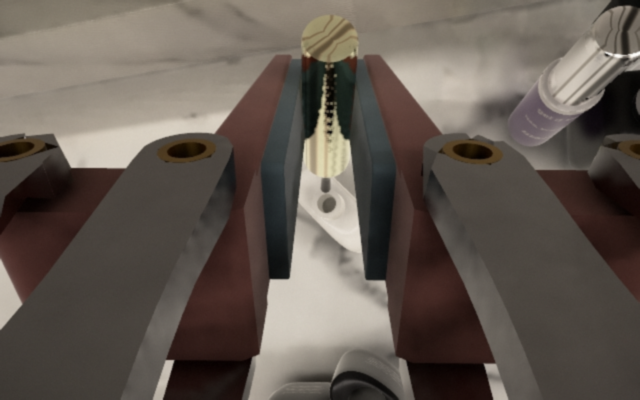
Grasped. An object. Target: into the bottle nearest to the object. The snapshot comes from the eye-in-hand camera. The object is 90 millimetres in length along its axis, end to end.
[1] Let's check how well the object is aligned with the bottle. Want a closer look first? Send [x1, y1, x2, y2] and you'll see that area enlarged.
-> [280, 130, 380, 230]
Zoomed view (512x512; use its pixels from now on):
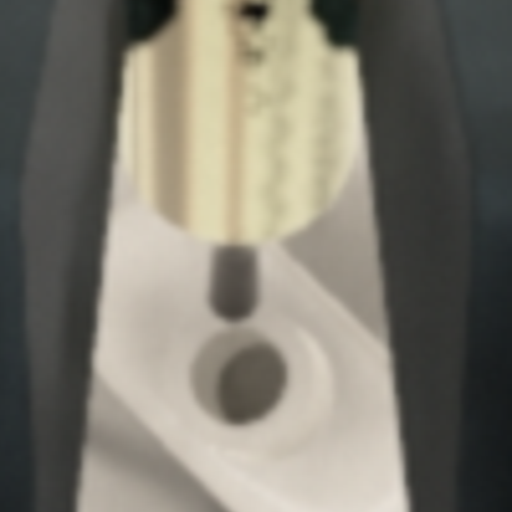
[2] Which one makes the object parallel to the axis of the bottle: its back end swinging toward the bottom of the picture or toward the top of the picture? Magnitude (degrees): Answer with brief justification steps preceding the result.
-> Leading end at (233, 295)
30 mm back along its center line: (237, 150)
If it were straight, that would be at (144, 225)
The difference has a component of 74.1 px toward the top of the picture
At about 16.43 px/mm, that's 74.1 / 16.43 = 4.5 mm
Its back end leans asin(4.5 / 30) = 9° that way, so its leading end points toward the bottom of the picture
Answer: Down, 9°
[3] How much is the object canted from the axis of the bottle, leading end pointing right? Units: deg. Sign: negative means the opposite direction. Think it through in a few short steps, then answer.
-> Leading end at (233, 295)
30 mm back along its center line: (237, 150)
If it were straight, that would be at (144, 225)
The difference has a component of 90.3 px right
At about 16.37 px/mm, that's 90.3 / 16.37 = 5.5 mm
Its back end leans asin(5.5 / 30) = 11° that way, so its leading end points left
Answer: -11
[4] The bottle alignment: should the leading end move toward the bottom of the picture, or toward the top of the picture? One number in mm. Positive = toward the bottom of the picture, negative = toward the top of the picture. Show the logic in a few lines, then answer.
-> Leading end at (233, 295), bottle at (238, 376)
Gap along the axis ≈ 0.6 mm
Pushed straight in, it lands at (235, 296)
Its miss has a component of 79.9 px toward the top of the picture
Scale that way ≈ 13.58 px/mm
Offset = 79.9 / 13.58 = 5.9 mm
Answer: 5.9
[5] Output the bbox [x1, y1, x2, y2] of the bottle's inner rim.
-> [189, 327, 287, 425]
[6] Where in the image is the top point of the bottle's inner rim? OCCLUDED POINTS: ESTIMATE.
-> (238, 327)
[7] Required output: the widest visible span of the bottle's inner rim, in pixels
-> 98 px
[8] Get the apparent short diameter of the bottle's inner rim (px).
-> 95 px
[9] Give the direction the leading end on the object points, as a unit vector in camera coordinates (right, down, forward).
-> [0.00, 0.26, 0.97]
